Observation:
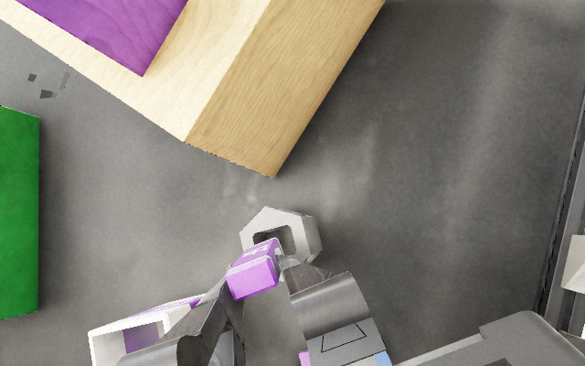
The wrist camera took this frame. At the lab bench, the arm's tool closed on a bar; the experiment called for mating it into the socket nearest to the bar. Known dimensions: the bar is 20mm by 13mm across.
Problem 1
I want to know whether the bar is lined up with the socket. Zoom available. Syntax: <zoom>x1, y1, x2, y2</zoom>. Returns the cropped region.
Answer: <zoom>170, 160, 310, 300</zoom>
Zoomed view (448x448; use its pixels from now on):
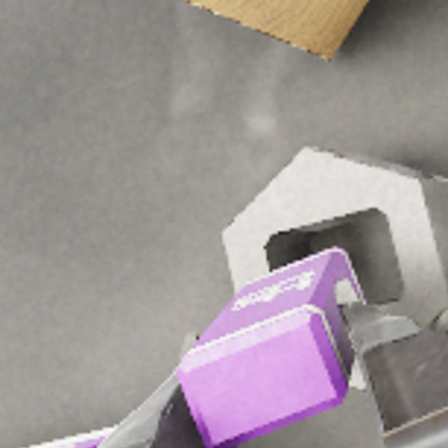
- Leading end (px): (305, 295)
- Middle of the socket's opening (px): (333, 266)
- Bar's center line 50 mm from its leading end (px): (273, 359)
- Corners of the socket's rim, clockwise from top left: (261, 236), (384, 203), (407, 298), (282, 329)
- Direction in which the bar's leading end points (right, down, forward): [0.02, 0.01, 1.00]
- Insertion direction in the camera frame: [0.23, 0.11, 0.97]
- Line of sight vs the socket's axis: 17 deg
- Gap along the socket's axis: 5 mm
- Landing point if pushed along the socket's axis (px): (313, 294)
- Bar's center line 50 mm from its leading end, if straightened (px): (197, 321)

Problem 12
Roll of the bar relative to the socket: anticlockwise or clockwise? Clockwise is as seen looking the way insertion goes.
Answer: Anticlockwise

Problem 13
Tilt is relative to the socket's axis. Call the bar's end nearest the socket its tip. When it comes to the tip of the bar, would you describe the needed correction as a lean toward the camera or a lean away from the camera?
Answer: Toward

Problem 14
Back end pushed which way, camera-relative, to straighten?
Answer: Away from the camera.

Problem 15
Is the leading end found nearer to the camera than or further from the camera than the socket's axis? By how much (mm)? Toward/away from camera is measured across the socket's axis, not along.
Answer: Further, 5 mm
